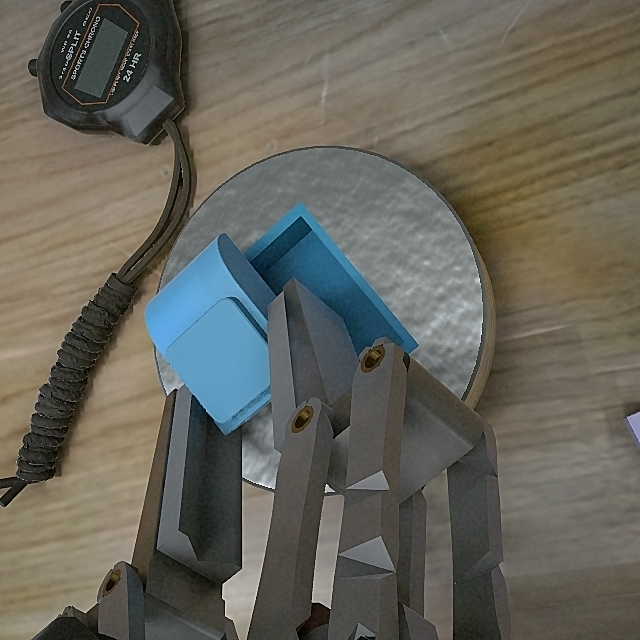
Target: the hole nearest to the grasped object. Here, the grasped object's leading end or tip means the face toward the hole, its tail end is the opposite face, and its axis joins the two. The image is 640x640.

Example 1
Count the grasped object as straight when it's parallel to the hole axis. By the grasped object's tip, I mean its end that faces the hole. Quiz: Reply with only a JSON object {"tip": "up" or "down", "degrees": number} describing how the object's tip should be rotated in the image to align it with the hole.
{"tip": "down", "degrees": 14}

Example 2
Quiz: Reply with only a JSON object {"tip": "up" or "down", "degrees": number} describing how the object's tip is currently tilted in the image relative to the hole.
{"tip": "up", "degrees": 14}

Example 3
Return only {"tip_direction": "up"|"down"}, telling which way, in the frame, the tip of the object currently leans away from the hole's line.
{"tip_direction": "up"}

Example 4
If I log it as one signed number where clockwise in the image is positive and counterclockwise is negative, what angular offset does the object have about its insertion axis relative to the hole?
2°

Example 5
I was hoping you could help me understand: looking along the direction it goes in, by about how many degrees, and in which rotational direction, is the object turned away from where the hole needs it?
2° clockwise

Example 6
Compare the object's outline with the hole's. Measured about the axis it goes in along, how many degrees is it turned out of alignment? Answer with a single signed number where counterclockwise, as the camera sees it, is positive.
-2 degrees

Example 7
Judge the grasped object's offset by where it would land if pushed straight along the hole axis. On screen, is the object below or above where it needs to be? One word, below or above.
below

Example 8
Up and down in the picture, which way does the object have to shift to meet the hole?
Up

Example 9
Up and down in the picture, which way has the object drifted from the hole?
Down

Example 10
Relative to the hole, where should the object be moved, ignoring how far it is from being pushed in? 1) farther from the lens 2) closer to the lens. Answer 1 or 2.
2

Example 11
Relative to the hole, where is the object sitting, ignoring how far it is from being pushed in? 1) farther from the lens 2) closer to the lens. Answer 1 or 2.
1

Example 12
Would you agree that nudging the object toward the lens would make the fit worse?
No

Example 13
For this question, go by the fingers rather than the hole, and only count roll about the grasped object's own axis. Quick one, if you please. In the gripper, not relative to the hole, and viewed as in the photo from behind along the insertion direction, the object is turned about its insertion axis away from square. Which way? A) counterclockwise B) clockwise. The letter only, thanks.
B

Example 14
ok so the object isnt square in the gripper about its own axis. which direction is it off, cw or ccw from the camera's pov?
cw

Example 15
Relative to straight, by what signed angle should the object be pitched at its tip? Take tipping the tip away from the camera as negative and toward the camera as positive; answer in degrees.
+8°
